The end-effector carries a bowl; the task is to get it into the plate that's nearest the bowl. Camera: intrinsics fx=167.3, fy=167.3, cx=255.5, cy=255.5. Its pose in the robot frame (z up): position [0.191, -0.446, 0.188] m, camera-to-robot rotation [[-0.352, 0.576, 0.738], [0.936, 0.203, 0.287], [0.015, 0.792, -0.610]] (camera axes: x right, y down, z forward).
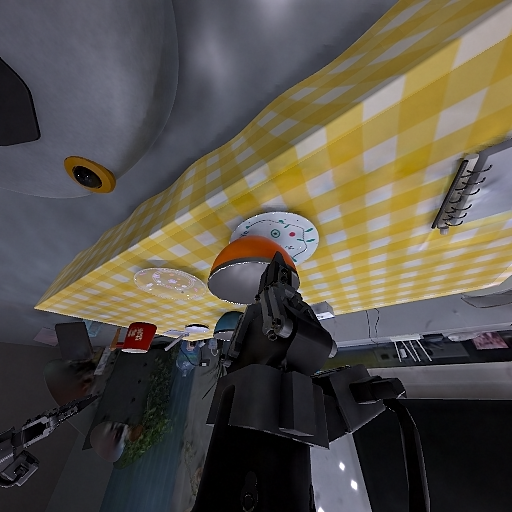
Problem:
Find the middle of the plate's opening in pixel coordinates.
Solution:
(273, 248)
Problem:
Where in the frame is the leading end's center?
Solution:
(253, 249)
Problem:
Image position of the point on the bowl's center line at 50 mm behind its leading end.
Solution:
(253, 276)
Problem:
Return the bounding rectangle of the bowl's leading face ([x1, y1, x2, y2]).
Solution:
[231, 234, 275, 262]
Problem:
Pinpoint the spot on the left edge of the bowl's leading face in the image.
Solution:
(232, 250)
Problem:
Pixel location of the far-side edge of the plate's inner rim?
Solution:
(273, 269)
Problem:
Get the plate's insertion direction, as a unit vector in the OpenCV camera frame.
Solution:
[-0.02, -0.79, 0.61]
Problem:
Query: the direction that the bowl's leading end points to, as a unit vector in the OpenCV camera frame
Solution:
[-0.02, -0.79, 0.61]
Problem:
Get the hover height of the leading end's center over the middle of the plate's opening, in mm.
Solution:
3.3 mm
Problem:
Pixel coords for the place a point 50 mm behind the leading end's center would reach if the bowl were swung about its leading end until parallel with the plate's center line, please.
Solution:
(253, 276)
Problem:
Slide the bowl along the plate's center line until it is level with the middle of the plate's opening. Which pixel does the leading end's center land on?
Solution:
(253, 248)
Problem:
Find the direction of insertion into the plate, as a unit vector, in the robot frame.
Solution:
[0.00, 0.00, -1.00]
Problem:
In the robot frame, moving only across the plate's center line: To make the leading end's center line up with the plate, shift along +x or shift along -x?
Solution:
-x
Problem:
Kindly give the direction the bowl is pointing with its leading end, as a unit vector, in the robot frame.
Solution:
[0.00, 0.00, -1.00]
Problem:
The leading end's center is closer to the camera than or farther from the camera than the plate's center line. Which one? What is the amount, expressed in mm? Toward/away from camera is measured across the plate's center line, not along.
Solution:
Hard to tell from this view: probably between 8.0 mm closer and 3.0 mm farther. I'd look again from closer, or from another side.
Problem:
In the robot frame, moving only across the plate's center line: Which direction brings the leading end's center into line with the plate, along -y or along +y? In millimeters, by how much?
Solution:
+y, 30.4 mm
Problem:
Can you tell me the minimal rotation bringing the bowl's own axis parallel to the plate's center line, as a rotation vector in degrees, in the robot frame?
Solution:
[0, 0, 0]
